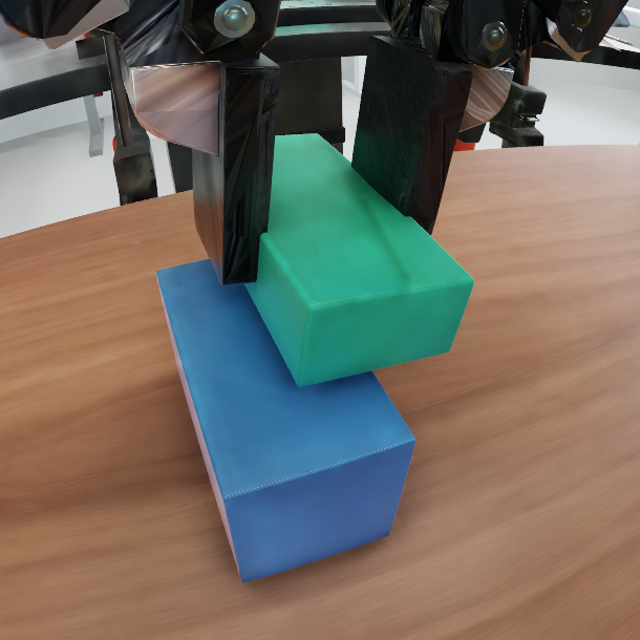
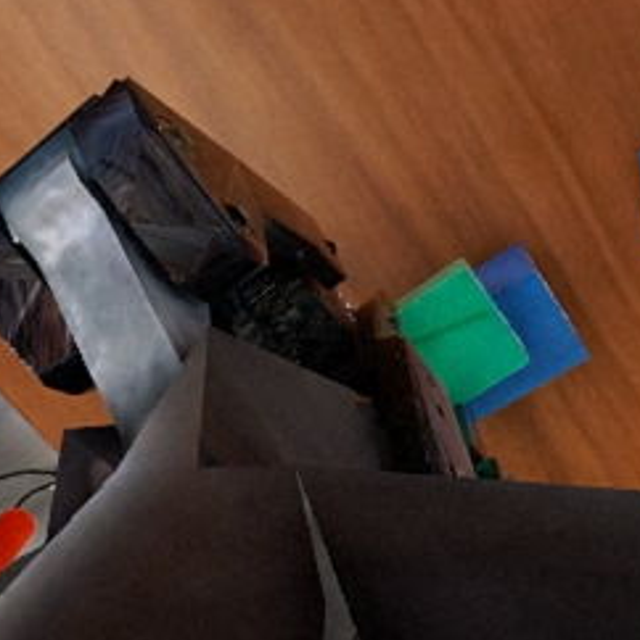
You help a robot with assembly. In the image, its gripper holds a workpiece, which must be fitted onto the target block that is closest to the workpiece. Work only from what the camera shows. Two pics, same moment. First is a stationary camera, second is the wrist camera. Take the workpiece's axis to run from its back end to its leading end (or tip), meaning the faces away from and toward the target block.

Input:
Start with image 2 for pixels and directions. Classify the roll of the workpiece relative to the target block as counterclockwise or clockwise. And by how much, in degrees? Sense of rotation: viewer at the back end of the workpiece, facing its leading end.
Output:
counterclockwise, 1.3 degrees
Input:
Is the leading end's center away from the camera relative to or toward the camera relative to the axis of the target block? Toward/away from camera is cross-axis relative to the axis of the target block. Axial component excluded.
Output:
toward
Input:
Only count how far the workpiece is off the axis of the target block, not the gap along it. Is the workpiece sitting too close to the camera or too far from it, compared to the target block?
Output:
Too close
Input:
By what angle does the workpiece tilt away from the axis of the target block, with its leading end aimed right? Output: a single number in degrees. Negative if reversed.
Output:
-0.4
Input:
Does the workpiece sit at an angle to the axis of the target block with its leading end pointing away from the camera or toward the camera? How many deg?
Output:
away, 6.2 degrees
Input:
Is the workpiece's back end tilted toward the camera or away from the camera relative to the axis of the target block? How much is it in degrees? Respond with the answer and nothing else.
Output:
toward, 6.2 degrees
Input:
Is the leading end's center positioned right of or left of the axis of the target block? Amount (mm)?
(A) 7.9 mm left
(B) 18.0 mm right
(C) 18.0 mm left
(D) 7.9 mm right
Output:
C
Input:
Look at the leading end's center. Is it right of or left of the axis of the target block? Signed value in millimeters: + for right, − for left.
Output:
-18.0
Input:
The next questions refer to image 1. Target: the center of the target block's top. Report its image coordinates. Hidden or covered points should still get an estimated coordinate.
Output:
[261, 336]
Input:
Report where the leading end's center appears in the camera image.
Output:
[306, 263]
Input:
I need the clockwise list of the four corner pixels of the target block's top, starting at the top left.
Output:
[153, 269], [284, 240], [421, 439], [221, 501]
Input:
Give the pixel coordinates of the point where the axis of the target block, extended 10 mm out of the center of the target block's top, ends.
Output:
[257, 289]
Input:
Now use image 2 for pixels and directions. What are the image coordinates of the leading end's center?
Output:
[395, 365]
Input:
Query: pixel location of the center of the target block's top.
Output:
[464, 372]
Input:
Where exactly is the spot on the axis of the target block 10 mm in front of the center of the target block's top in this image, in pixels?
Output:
[467, 389]
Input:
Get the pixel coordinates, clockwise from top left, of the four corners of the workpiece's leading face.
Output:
[271, 385], [461, 255], [523, 344], [335, 465]
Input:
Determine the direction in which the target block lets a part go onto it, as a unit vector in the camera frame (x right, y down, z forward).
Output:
[0.05, -0.37, 0.93]
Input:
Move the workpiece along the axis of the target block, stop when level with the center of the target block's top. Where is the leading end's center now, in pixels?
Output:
[395, 358]
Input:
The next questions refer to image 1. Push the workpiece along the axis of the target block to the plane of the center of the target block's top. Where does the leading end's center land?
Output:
[307, 281]
